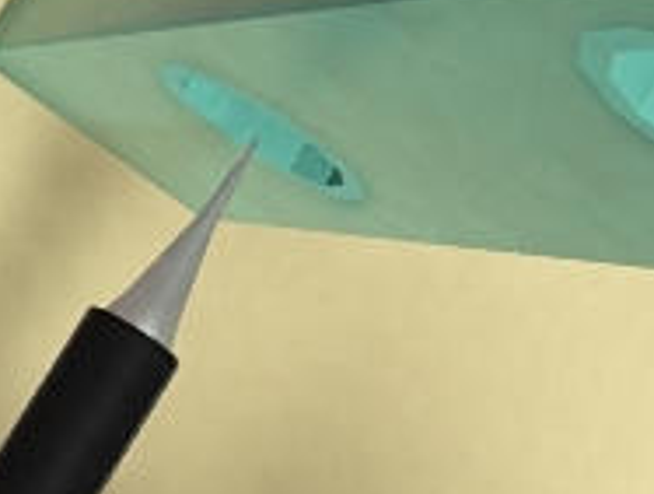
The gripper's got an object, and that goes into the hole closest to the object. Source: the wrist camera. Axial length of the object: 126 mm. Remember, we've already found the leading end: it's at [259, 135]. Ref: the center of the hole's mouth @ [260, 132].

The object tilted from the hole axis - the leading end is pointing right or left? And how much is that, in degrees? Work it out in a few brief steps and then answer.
Leading end at [259, 135]
20 mm back along its center line: [82, 420]
If it were straight, that would be at [80, 418]
The difference has a component of 2.0 px right
At about 17.15 px/mm, that's 2.0 / 17.15 = 0.1 mm
Its rear end leans asin(0.1 / 20) = 0° that way
Answer: 0 degrees
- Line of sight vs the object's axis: 78 degrees
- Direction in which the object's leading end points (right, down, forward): [0.53, -0.81, 0.23]
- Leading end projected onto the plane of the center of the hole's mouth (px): [266, 124]
